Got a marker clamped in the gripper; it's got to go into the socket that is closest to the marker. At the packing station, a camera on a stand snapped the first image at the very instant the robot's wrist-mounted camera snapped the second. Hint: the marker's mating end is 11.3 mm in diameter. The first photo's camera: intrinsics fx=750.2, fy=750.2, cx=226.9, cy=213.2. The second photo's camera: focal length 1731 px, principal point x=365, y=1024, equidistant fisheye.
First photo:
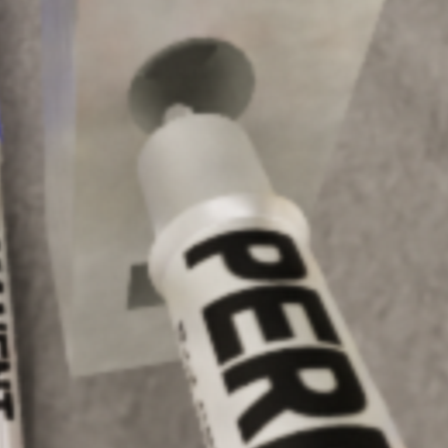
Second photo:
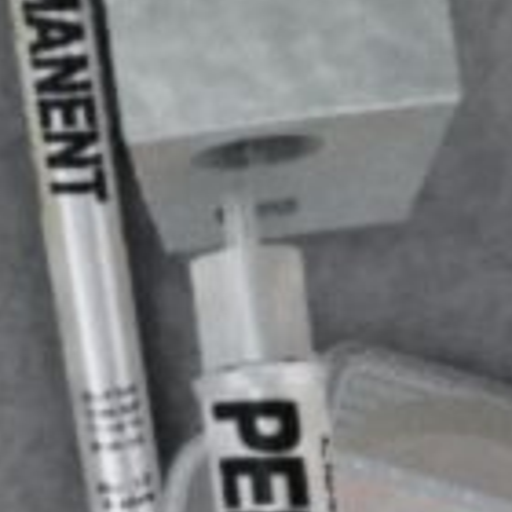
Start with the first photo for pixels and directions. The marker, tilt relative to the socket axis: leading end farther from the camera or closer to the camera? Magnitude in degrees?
Farther, 3.3 degrees

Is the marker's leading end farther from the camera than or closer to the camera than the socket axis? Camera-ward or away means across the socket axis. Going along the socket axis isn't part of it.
Closer
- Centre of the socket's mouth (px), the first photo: x=192, y=93
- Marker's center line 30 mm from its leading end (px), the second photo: x=270, y=461
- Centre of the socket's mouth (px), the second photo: x=256, y=152
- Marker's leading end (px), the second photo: x=235, y=182
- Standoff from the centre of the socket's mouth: 3 mm
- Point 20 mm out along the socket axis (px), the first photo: x=246, y=227
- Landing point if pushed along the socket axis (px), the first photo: x=169, y=93

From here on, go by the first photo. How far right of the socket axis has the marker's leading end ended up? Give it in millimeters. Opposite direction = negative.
-2

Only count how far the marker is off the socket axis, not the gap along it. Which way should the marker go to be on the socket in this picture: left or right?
right
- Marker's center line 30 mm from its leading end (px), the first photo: x=260, y=337
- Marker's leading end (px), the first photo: x=176, y=110
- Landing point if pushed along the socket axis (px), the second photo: x=232, y=155
